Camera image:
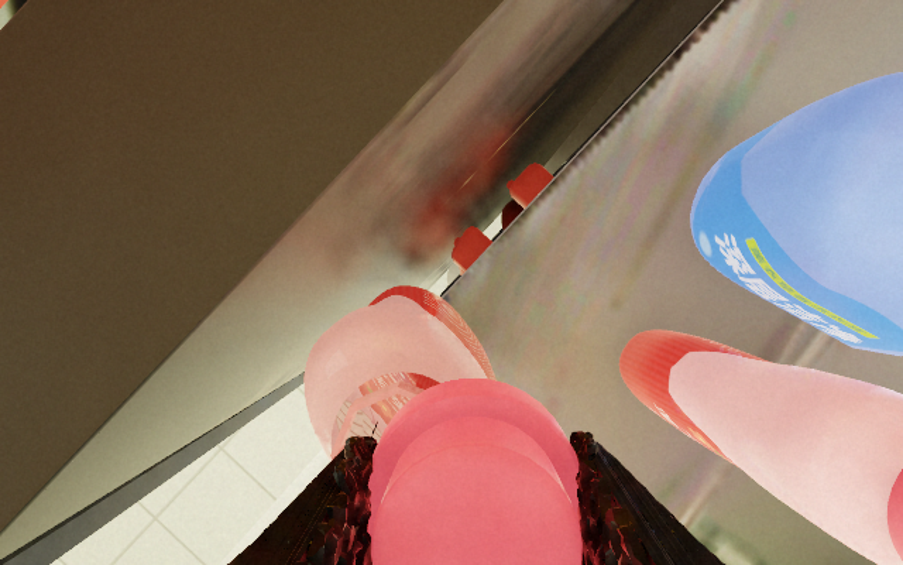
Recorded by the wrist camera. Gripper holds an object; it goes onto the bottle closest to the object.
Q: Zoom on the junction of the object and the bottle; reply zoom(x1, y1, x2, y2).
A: zoom(160, 65, 660, 565)
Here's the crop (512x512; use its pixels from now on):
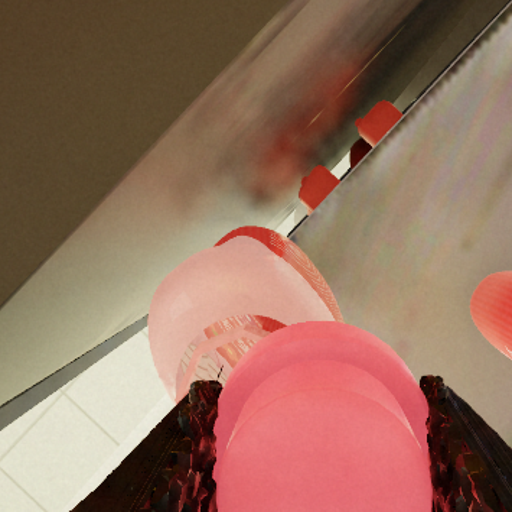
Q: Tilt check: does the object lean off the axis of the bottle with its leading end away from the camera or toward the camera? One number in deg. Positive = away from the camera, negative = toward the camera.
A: 1
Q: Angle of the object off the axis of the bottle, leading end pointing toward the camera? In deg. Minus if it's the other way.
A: -1
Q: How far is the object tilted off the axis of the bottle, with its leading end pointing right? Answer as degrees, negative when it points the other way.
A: 1
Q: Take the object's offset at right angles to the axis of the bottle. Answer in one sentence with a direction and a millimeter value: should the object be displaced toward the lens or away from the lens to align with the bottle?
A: It should be displaced 6.0 mm away from the lens.
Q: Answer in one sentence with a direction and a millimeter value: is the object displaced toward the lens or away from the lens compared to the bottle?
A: It is displaced 6.0 mm toward the lens.
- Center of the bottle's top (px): [244, 399]
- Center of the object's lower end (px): [321, 425]
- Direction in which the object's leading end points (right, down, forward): [0.03, 0.01, 1.00]
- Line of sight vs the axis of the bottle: 19°
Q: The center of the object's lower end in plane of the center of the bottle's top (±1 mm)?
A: No
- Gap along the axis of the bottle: 26.0 mm
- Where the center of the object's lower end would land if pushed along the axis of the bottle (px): [317, 381]
